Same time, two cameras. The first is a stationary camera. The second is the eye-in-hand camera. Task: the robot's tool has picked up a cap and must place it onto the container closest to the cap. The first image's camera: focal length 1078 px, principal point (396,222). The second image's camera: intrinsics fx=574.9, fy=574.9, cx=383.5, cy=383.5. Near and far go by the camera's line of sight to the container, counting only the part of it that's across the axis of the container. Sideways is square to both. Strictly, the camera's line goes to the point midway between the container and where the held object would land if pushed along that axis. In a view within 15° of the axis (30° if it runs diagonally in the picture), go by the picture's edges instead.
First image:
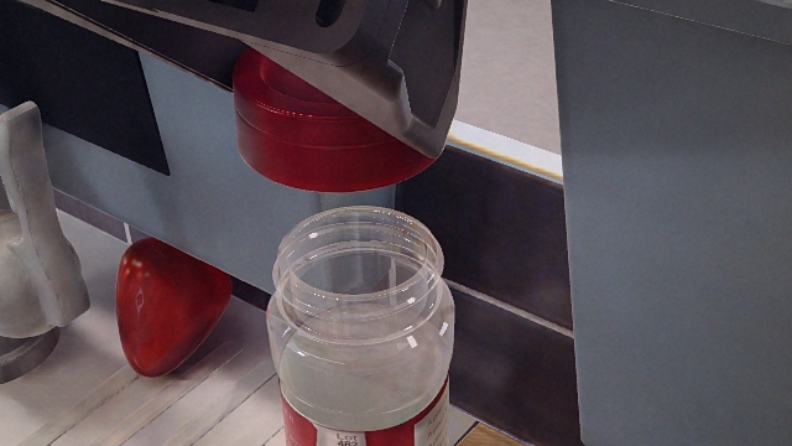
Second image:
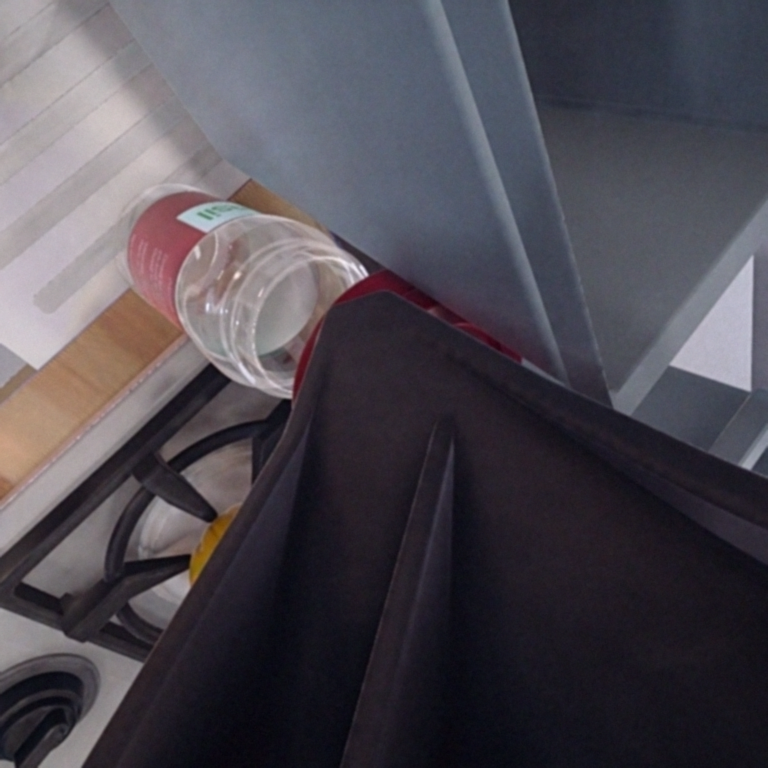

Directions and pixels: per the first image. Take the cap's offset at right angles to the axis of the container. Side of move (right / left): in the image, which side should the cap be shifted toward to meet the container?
Right

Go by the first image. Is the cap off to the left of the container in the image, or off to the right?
It's off to the left.

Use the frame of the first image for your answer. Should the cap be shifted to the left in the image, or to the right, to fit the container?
It should be shifted to the right.
